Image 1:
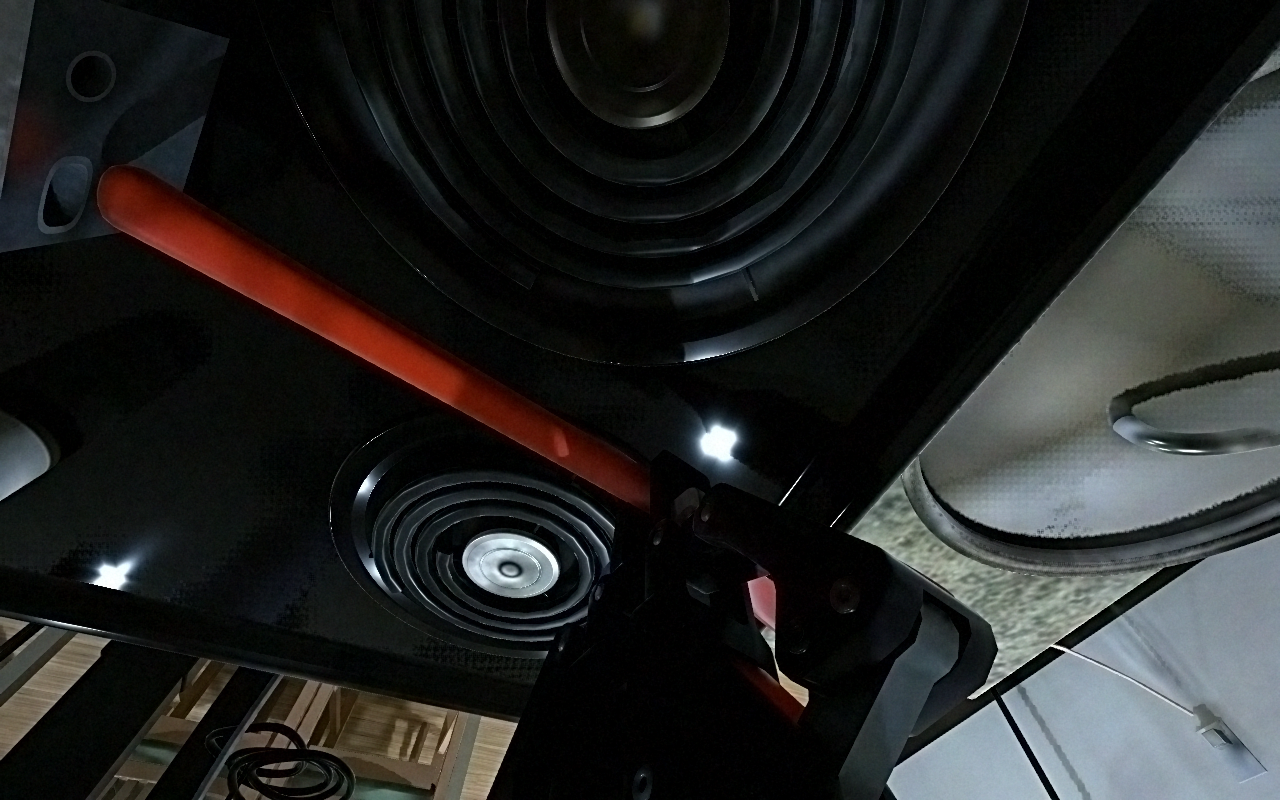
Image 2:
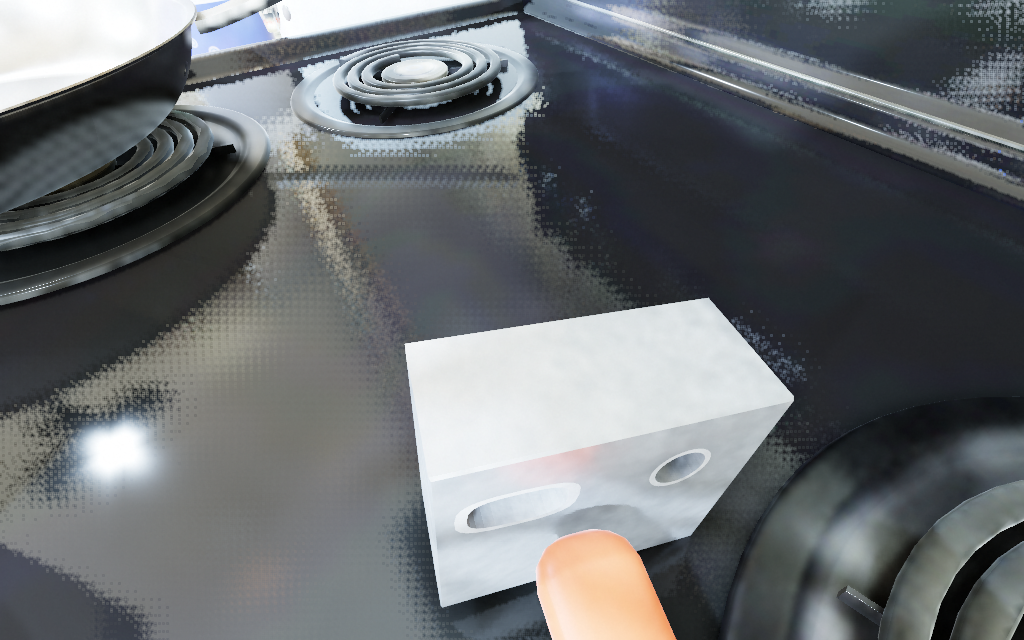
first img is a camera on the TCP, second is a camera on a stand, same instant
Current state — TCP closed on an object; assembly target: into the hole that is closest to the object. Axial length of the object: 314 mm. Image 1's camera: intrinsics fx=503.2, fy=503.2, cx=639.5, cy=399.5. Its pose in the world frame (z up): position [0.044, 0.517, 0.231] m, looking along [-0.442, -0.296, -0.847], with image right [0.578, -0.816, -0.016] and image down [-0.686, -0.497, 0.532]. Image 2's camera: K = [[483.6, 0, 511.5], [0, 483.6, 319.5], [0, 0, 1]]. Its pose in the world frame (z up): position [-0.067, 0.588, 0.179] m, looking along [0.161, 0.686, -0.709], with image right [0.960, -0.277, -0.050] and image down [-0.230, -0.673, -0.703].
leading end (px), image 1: [105, 184]
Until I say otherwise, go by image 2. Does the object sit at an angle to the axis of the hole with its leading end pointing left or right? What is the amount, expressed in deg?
0.2 degrees left
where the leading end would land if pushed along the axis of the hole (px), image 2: [561, 500]
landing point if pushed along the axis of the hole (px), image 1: [75, 167]
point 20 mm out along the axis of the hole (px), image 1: [153, 242]
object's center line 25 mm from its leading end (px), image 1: [210, 244]
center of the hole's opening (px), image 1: [65, 195]
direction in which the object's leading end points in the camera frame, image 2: [-0.28, -0.66, 0.70]
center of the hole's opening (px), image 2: [519, 508]
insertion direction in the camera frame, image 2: [-0.28, -0.67, 0.69]
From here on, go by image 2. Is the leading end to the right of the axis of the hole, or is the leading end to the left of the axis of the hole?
right
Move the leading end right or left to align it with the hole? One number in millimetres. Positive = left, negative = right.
7.2
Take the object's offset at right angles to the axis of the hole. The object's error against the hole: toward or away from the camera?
Away
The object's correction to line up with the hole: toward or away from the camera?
Toward
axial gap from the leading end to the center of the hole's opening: 6.7 mm
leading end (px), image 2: [575, 537]
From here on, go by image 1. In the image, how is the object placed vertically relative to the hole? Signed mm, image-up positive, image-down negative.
+7.1 mm
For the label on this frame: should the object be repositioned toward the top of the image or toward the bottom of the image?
Bottom
